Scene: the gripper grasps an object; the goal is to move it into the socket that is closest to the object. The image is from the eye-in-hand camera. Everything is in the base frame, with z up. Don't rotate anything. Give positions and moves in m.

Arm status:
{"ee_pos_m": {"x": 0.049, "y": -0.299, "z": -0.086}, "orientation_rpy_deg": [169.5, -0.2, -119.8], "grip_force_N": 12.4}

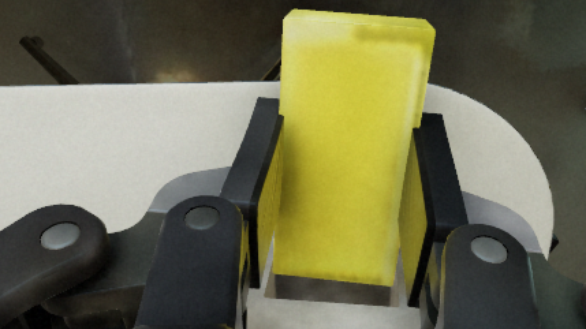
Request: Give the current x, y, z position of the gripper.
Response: {"x": 0.049, "y": -0.299, "z": -0.086}

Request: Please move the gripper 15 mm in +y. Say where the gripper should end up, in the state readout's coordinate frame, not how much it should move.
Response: {"x": 0.049, "y": -0.284, "z": -0.086}

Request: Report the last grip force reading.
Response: 12.4 N
